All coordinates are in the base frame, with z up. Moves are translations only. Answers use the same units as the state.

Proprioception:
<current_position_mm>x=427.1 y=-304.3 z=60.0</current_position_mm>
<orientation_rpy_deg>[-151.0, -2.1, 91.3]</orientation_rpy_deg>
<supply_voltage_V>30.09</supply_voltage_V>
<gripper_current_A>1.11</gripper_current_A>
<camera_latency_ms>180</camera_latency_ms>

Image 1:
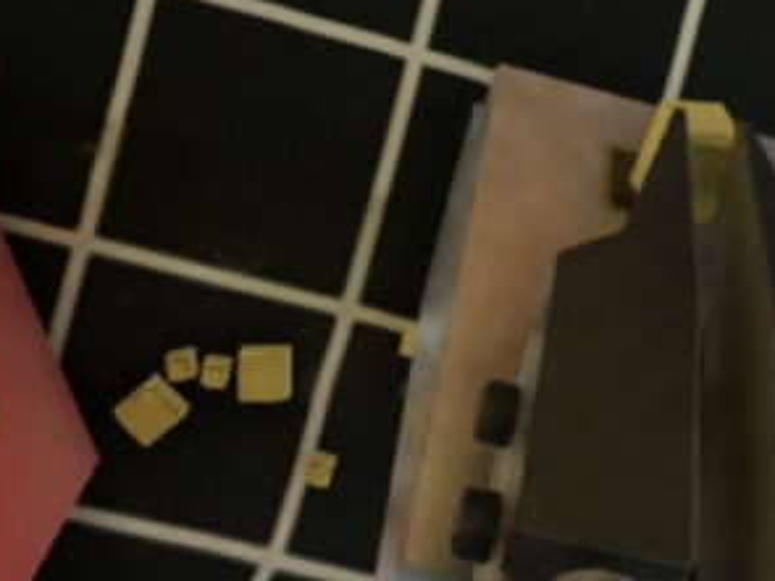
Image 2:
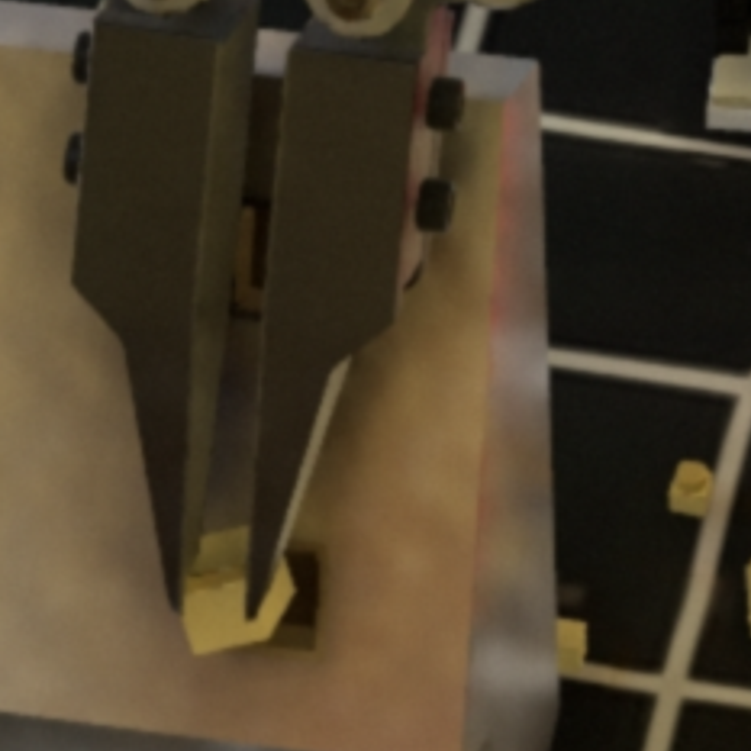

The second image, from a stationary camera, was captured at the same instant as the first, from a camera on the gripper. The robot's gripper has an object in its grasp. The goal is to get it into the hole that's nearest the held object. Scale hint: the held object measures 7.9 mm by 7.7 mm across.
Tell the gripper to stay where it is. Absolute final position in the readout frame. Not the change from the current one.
x=427.1 y=-304.3 z=60.0
